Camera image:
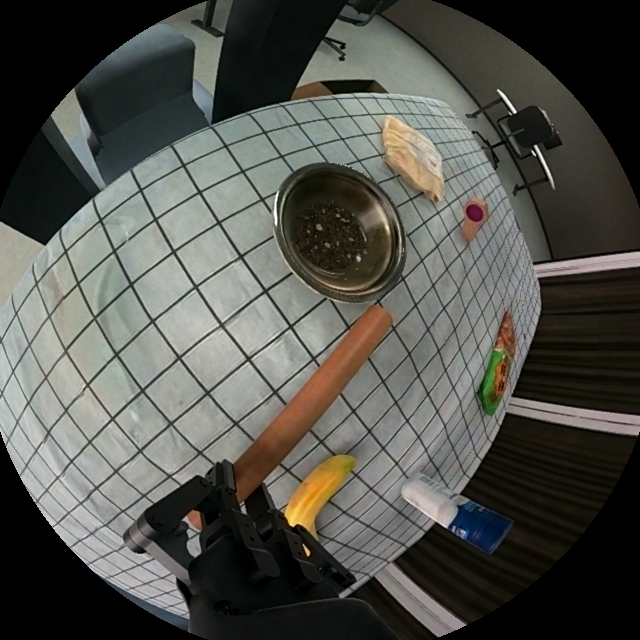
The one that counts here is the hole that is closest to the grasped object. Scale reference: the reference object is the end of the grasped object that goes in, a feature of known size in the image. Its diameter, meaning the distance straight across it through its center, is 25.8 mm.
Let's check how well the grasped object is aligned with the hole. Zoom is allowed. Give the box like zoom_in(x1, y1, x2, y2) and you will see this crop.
zoom_in(270, 160, 510, 400)
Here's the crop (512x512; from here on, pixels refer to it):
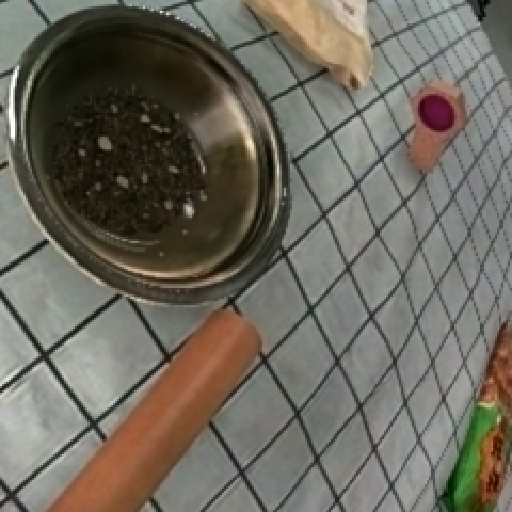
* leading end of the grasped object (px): (236, 331)
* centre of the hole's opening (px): (436, 113)
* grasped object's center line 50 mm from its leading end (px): (164, 424)
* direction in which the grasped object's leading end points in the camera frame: [0.63, -0.70, 0.33]
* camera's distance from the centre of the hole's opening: 40.0 cm
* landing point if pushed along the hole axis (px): (427, 108)
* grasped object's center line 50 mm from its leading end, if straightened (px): (155, 416)

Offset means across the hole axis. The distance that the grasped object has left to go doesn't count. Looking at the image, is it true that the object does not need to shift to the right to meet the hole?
No

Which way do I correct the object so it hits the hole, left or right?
right

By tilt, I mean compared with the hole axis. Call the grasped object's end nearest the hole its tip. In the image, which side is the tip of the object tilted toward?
Left

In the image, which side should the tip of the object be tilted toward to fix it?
Right
